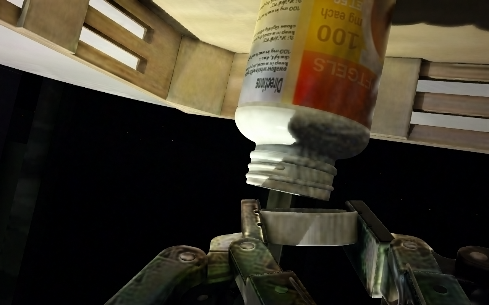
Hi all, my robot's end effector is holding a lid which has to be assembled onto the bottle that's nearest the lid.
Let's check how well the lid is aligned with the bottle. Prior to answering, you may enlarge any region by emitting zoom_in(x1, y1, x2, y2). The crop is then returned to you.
zoom_in(220, 85, 440, 305)
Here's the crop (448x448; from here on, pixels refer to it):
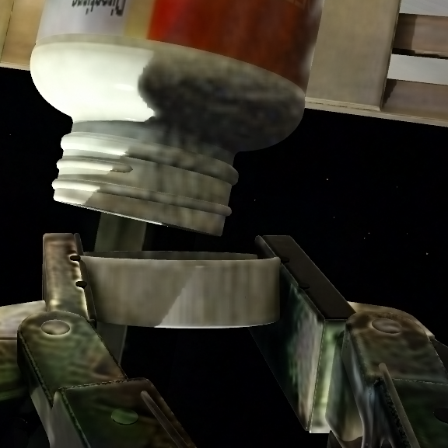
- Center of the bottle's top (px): [136, 218]
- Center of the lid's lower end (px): [173, 255]
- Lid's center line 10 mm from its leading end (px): [174, 307]
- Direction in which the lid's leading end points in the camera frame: [0.01, -1.00, 0.10]
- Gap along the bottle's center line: 5.6 mm
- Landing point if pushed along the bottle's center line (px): [179, 227]
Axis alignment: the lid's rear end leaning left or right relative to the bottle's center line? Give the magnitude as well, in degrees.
Right, 12°
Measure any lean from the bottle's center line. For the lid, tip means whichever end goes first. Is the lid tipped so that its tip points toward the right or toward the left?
Its tip points toward the left.
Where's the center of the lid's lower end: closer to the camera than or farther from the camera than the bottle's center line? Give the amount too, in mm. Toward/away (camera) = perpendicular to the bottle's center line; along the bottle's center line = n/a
Can't tell exactly from this view: somewhere between 17.0 mm closer and 9.0 mm farther. A closer look or another angle would help.
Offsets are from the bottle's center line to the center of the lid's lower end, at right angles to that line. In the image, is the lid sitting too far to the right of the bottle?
Yes
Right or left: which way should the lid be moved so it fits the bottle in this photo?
left
